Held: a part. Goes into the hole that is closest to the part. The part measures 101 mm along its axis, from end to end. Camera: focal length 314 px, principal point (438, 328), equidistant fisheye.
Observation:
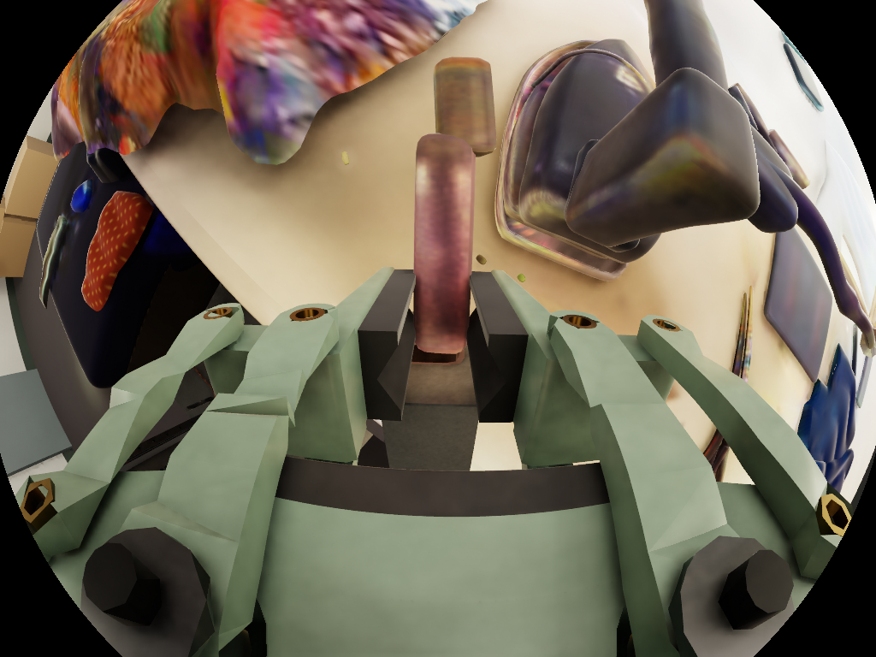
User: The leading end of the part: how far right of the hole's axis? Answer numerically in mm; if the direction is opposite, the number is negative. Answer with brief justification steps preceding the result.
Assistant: Leading end at (442, 351), hole at (432, 353)
Gap along the axis ≈ 10.2 mm
Pushed straight in, it lands at (441, 374)
Its miss has a component of 9.6 px right
Scale that way ≈ 2.64 px/mm
Offset = 9.6 / 2.64 = 3.6 mm
=> 3.6
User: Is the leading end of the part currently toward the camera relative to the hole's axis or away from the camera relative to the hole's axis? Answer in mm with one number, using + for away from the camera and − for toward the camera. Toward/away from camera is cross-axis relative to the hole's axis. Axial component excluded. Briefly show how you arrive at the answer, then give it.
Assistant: Leading end at (442, 351), hole at (432, 353)
Gap along the axis ≈ 10.2 mm
Pushed straight in, it lands at (441, 374)
Its miss has a component of 20.8 px toward the camera
Scale that way ≈ 1.65 px/mm
Offset = 20.8 / 1.65 = 12.6 mm
=> -12.6
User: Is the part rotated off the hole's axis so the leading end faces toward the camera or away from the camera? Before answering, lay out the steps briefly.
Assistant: If it were straight, the part would be seen about 53° from end-on
It's seen about 67° from end-on
Its back end leans 67 - 53 = 14° away from the camera, so its leading end points toward the camera
=> toward
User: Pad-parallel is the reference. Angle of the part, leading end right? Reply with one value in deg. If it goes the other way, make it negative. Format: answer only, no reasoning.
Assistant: 1
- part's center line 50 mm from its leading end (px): (444, 201)
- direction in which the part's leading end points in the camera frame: [-0.01, 0.95, 0.32]
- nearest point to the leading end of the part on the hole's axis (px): (432, 331)
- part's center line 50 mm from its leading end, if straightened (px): (446, 203)
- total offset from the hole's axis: 13.1 mm
